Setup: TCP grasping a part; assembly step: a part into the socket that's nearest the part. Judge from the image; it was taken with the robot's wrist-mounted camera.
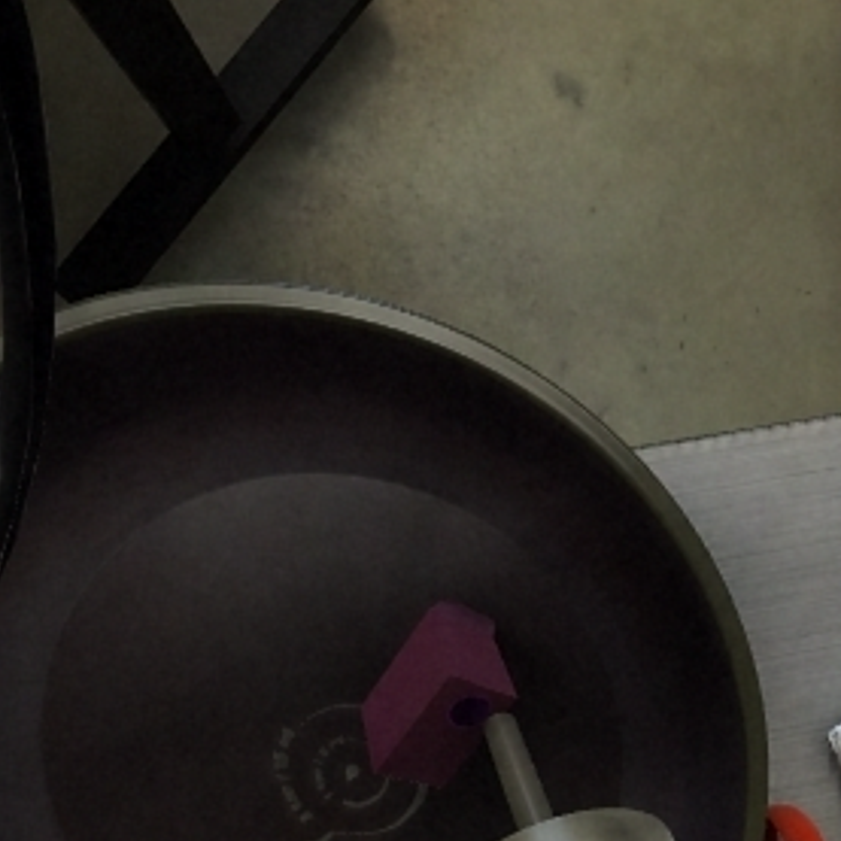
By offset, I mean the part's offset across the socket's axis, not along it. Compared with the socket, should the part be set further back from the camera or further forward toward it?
Further forward
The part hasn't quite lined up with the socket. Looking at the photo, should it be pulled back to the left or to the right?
It should be pulled back to the left.
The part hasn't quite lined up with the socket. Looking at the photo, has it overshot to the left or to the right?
It has overshot to the right.
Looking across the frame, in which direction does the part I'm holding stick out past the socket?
To the right.
